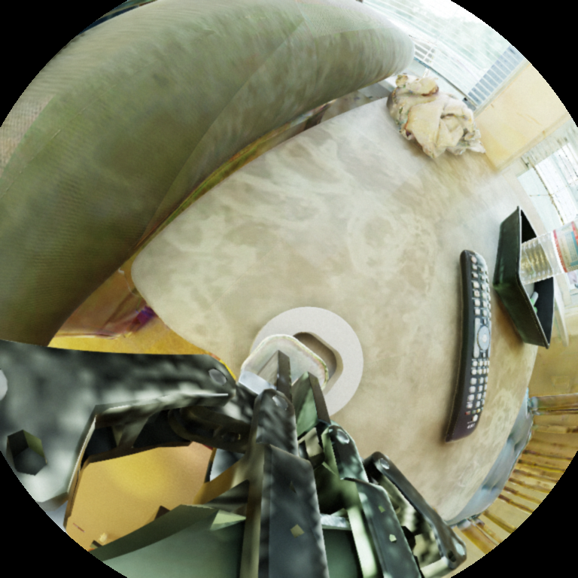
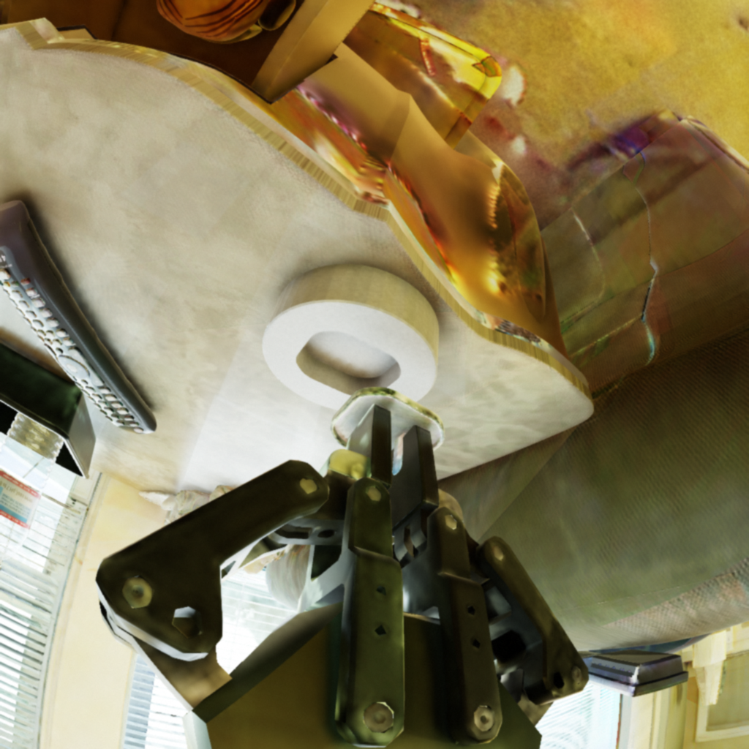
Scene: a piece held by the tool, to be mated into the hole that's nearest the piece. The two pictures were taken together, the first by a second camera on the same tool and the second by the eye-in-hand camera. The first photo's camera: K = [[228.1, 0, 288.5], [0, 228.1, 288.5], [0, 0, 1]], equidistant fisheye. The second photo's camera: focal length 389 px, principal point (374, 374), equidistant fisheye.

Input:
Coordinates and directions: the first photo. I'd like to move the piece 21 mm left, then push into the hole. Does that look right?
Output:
No. That move goes the wrong way. Tilt the piece's back end 3° right and 13° up in the image, pivoting on its leading end. Move the piece 21 mm right. Then guide it straight in.
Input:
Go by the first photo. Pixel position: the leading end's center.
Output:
(284, 375)
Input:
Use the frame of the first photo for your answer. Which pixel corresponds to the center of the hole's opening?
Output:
(309, 366)
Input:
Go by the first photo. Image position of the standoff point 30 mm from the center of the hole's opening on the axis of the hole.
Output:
(325, 374)
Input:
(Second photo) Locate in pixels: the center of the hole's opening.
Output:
(347, 367)
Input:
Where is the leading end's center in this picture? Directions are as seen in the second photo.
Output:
(387, 427)
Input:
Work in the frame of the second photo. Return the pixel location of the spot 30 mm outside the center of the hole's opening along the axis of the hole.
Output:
(334, 427)
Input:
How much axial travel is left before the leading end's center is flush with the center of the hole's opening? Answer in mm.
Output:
29 mm
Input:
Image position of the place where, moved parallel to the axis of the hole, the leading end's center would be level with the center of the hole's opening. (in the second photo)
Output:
(395, 369)
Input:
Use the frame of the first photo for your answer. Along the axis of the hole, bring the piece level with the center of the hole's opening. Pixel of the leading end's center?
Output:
(277, 367)
